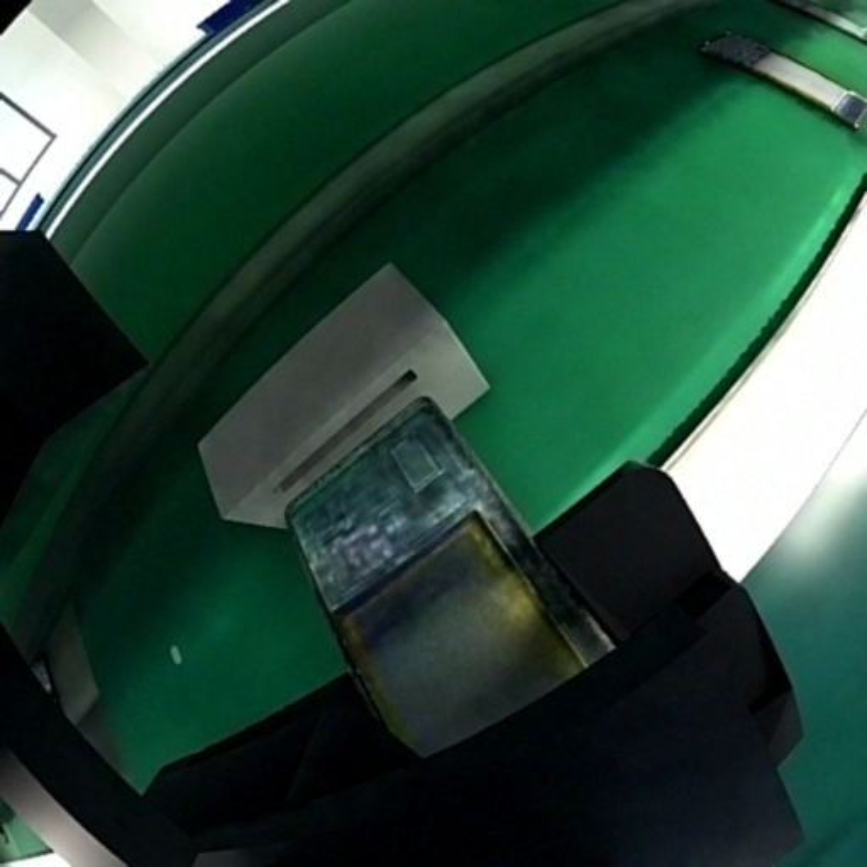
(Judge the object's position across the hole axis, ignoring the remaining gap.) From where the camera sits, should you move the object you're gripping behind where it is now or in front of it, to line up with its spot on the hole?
In front
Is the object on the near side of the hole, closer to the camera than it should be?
No
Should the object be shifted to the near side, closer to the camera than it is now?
Yes
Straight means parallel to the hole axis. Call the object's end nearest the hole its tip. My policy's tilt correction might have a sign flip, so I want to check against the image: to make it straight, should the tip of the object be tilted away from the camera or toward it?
The tip should be tilted toward the camera.
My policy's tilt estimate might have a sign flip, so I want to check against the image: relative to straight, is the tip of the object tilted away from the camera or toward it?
The tip is tilted away from the camera.
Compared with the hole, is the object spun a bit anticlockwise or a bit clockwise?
clockwise
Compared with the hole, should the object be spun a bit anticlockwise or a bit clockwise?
anticlockwise
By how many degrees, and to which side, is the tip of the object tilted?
3° to the right
